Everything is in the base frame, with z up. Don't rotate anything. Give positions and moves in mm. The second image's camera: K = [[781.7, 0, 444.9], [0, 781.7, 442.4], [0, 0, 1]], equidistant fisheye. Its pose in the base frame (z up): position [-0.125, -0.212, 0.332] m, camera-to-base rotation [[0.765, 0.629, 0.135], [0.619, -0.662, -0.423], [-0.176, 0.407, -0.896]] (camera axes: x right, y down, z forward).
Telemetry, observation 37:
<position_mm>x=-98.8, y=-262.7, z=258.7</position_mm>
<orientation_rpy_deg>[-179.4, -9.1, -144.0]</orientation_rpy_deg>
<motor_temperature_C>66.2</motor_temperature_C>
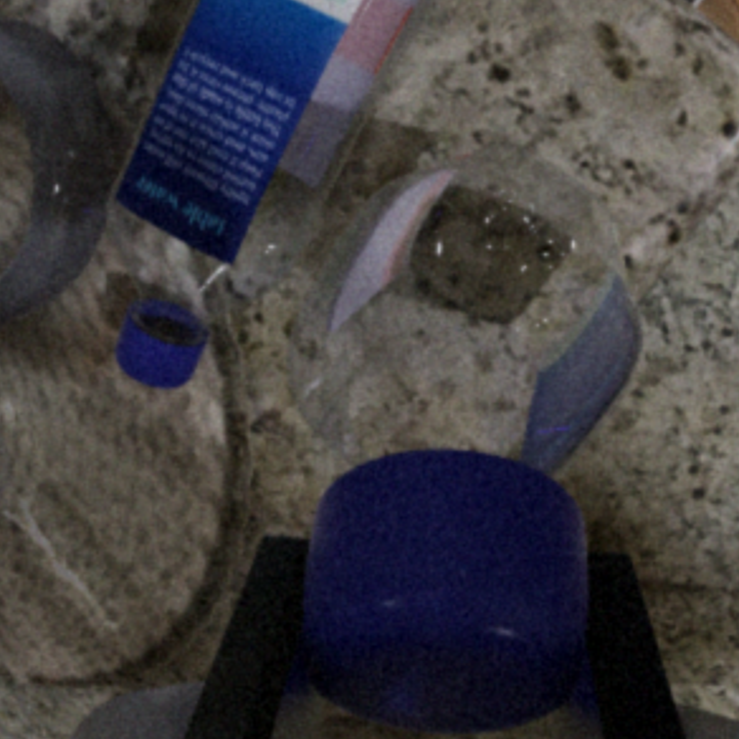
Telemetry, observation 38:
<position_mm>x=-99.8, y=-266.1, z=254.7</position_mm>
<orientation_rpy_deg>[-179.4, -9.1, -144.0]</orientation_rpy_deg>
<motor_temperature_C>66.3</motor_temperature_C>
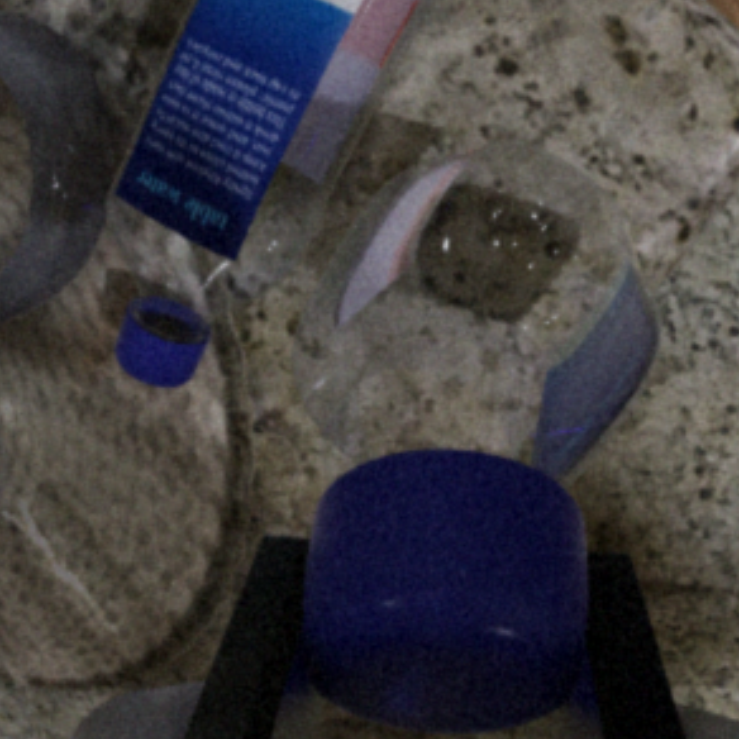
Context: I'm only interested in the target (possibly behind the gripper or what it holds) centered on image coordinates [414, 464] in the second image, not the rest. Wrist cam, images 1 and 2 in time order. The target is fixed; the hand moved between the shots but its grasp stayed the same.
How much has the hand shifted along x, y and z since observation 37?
x=-1.0, y=-3.4, z=-4.0
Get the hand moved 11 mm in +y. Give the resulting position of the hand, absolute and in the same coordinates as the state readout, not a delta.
x=-99.8, y=-255.1, z=254.7
